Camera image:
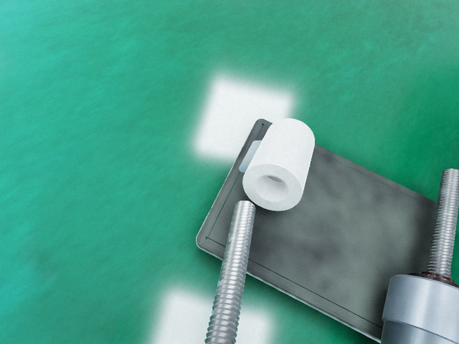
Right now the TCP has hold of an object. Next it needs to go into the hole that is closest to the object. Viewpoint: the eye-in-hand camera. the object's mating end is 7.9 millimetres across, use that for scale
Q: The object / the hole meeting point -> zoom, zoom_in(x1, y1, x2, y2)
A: zoom_in(160, 150, 290, 280)
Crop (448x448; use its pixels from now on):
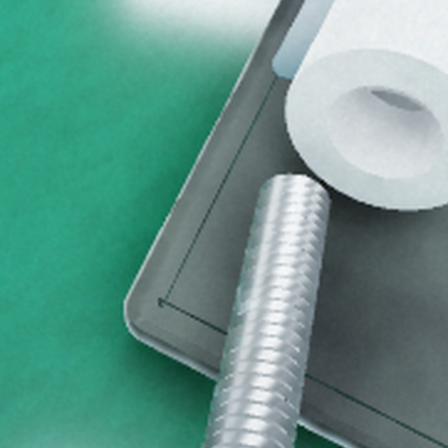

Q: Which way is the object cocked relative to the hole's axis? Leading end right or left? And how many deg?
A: 10° left

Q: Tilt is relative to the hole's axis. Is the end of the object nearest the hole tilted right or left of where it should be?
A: left

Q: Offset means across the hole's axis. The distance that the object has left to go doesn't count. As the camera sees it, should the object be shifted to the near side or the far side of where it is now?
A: the near side

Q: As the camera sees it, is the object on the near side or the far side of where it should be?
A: the far side
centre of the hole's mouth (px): (384, 133)
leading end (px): (294, 200)
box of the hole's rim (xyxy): [326, 85, 444, 178]
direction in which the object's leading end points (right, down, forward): [0.18, -0.63, 0.75]
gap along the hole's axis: 8.7 mm
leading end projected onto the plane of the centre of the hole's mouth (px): (317, 150)
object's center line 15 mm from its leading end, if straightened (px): (248, 301)
